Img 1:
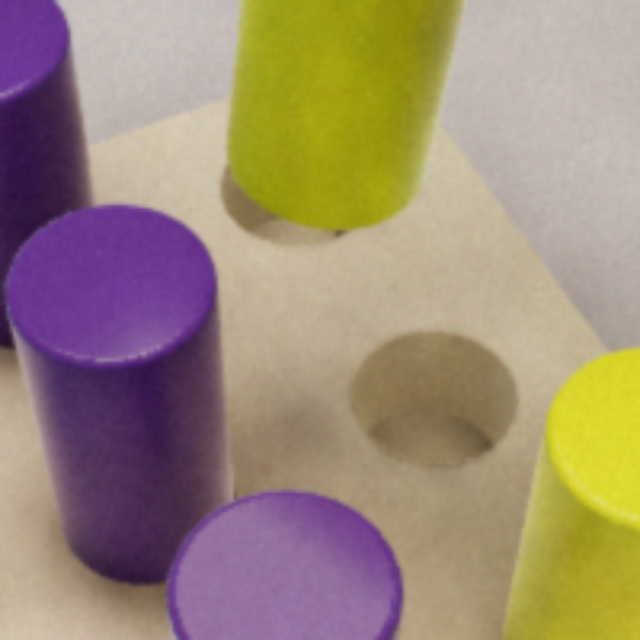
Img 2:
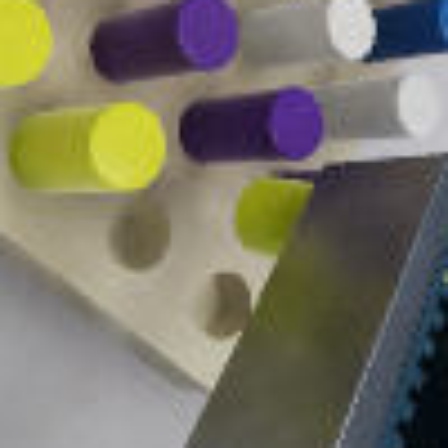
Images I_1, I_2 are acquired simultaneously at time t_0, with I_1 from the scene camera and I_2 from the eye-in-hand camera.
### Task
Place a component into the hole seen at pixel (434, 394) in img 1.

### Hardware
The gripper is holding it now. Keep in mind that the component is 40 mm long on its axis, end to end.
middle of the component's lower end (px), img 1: x=325, y=161
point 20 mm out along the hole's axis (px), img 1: x=451, y=236
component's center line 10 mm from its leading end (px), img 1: x=344, y=48
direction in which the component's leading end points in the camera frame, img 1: [-0.11, 0.55, 0.83]
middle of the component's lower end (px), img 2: x=265, y=215
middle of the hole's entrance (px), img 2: x=141, y=234
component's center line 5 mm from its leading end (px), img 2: x=281, y=219
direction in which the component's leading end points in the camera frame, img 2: [-0.64, 0.02, 0.77]
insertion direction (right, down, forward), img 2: [-0.70, 0.12, 0.71]
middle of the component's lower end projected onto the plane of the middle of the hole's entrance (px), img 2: x=177, y=213
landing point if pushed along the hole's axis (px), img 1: x=323, y=389
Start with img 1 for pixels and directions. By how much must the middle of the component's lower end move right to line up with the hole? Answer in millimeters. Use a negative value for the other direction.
9.4
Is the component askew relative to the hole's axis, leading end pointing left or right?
left
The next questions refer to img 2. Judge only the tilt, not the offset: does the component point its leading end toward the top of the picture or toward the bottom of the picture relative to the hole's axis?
up
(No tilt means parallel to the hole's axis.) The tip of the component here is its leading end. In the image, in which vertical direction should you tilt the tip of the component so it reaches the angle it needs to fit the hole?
Down
